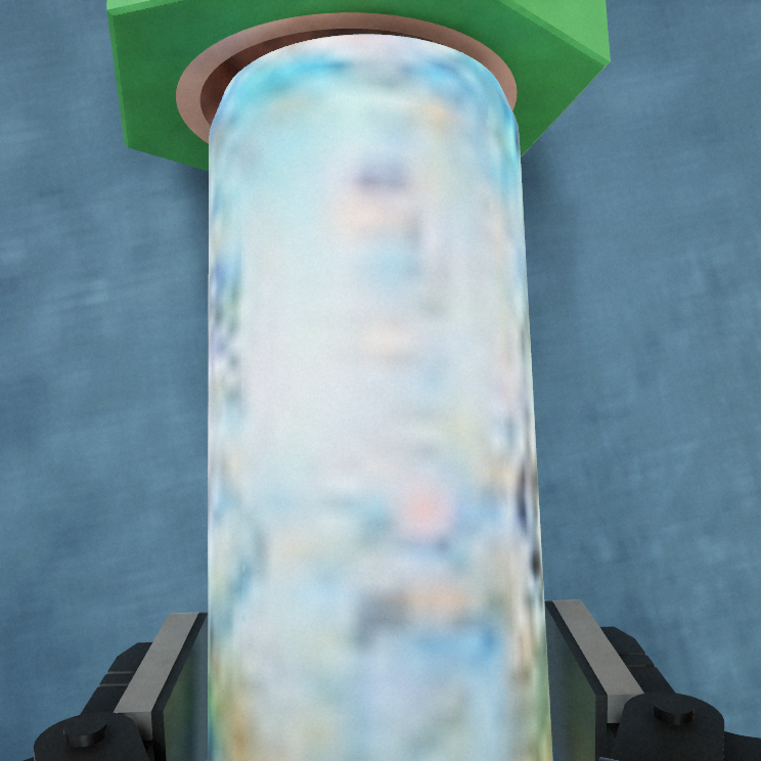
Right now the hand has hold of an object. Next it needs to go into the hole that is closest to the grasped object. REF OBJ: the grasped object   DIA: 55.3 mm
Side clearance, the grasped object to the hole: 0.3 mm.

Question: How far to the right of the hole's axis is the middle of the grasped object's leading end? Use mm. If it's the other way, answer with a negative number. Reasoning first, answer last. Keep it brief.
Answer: Leading end at (363, 109), hole at (348, 110)
Gap along the axis ≈ 4.6 mm
Pushed straight in, it lands at (363, 86)
Its miss has a component of 15.7 px to the right
Scale that way ≈ 5.31 px/mm
Offset = 15.7 / 5.31 = 3.0 mm
So: 3.0

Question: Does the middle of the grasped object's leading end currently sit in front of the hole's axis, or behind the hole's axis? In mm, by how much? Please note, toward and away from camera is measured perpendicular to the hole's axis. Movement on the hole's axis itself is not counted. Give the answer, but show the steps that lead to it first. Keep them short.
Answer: Leading end at (363, 109), hole at (348, 110)
Gap along the axis ≈ 4.6 mm
Pushed straight in, it lands at (363, 86)
Its miss has a component of 23.7 px toward the viewer
Scale that way ≈ 2.57 px/mm
Offset = 23.7 / 2.57 = 9.2 mm
So: 9.2 mm in front

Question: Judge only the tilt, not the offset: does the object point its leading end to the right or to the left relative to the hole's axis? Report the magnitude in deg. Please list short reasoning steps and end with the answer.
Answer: Leading end at (363, 109)
50 mm back along its center line: (370, 380)
If it were straight, that would be at (372, 380)
The difference has a component of 2.2 px to the left
At about 5.75 px/mm, that's 2.2 / 5.75 = 0.4 mm
Its tail end leans asin(0.4 / 50) = 0° that way
So: 0 degrees

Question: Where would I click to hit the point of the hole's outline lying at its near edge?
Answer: (344, 28)

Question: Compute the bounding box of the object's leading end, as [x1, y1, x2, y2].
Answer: [221, 30, 504, 166]

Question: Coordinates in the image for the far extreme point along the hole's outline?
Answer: (351, 168)

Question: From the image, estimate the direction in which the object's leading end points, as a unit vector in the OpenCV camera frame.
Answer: [-0.03, -0.99, 0.15]

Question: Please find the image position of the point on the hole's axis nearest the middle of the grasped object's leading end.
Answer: (348, 132)
